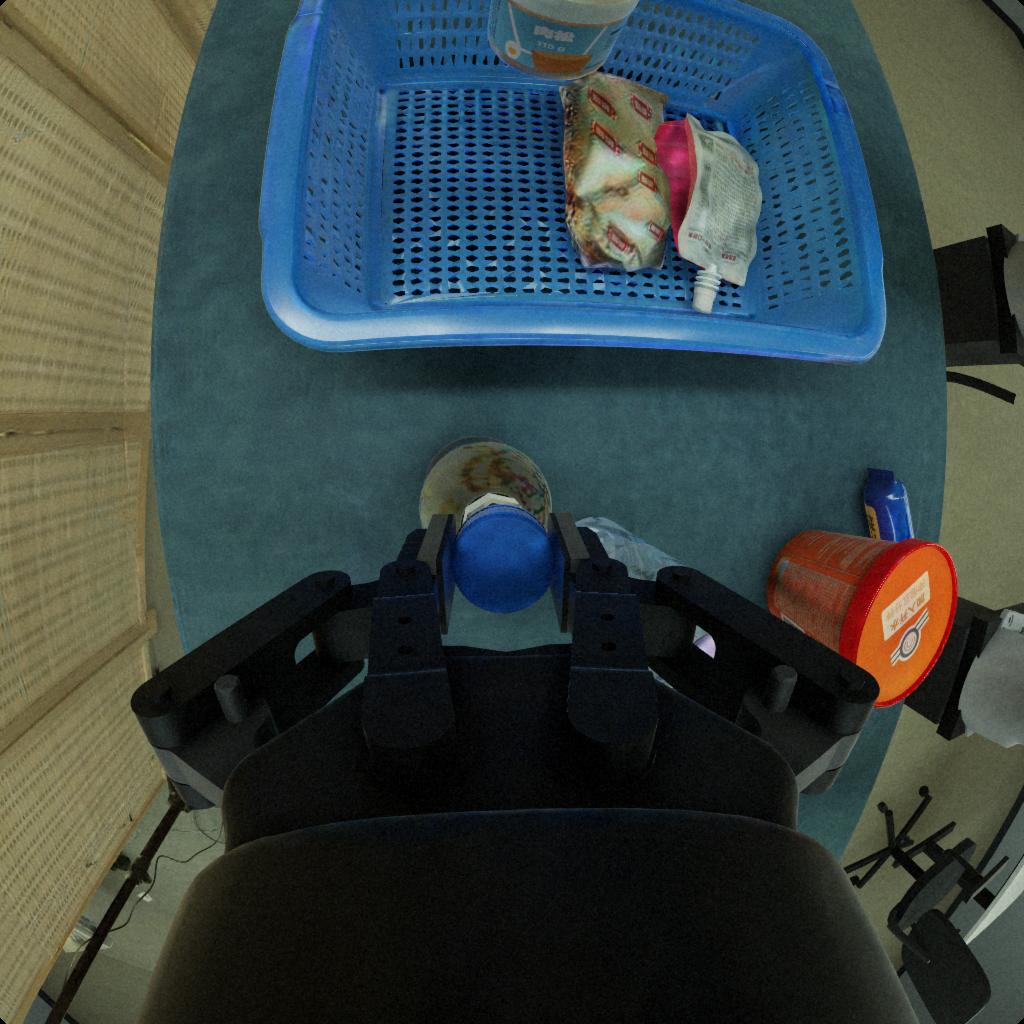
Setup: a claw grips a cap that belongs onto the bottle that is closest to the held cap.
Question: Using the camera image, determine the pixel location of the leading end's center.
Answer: (502, 552)
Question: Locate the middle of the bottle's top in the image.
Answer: (497, 534)
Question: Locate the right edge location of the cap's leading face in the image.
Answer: (550, 551)
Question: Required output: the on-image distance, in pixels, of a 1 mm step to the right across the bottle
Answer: 2.9
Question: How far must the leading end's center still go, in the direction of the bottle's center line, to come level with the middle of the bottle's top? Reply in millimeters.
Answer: Can't tell exactly from nearly end-on: probably 0 to 17 mm. A look from the side would help.
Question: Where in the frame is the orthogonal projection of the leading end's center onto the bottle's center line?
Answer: (502, 543)
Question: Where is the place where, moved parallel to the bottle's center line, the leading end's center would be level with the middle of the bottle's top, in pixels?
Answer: (497, 543)
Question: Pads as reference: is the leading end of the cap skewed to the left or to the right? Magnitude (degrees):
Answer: left, 1 degree
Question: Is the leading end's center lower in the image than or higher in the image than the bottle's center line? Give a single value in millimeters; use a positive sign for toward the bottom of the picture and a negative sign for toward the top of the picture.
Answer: 3
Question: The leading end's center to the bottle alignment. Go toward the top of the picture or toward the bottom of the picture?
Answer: up
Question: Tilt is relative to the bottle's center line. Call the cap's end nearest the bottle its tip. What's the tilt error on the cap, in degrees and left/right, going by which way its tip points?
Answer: 5° right
